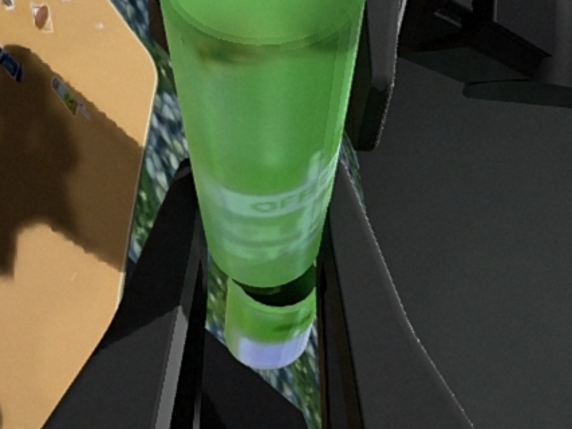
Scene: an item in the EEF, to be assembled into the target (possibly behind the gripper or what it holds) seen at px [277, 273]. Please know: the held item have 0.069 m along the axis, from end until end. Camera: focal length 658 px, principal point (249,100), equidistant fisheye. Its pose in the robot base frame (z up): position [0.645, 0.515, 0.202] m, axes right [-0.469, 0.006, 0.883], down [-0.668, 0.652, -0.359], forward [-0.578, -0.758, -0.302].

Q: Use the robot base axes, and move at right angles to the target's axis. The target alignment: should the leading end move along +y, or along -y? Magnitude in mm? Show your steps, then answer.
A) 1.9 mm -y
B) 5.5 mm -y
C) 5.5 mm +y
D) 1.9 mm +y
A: Move right ≈ 2.8 mm, along [-0.52, 0.16, 0.84]
Move farther from the camera ≈ 6.0 mm, along [-0.10, -0.99, 0.12]
y: 2.8 × 0.16 + 6.0 × -0.99 = -5.5 mm
=> B
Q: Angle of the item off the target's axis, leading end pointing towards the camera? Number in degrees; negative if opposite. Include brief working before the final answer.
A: Leading end at (264,255)
50 mm back along its center line: (263,90)
If it were straight, that would be at (297,12)
The difference has a component of 67.4 px closer to the camera
At about 4.8 px/mm, that's 67.4 / 4.8 = 14.0 mm
Its rear end leans asin(14.0 / 50) = 16° that way, so its leading end points farther from the camera
=> -16
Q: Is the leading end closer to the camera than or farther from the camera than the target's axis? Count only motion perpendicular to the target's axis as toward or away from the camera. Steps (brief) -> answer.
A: Leading end at (264,255), target at (277,273)
Gap along the axis ≈ 13.0 mm
Pushed straight in, it lands at (258,295)
Its miss has a component of 25.0 px closer to the camera
Scale that way ≈ 4.17 px/mm
Offset = 25.0 / 4.17 = 6.0 mm
=> closer
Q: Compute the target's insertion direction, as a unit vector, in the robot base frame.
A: [-0.85, 0.02, -0.53]
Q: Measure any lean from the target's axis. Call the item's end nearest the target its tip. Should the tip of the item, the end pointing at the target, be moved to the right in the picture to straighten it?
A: No
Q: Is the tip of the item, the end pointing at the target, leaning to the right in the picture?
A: Yes
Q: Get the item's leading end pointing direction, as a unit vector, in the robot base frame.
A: [-0.87, -0.25, -0.43]
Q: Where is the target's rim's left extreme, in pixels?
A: (236,266)
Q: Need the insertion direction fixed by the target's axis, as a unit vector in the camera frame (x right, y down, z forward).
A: [-0.07, 0.77, 0.63]
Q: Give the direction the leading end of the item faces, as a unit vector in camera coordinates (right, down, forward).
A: [0.02, 0.57, 0.82]
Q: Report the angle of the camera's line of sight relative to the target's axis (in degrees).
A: 36
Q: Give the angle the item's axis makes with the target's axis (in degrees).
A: 17
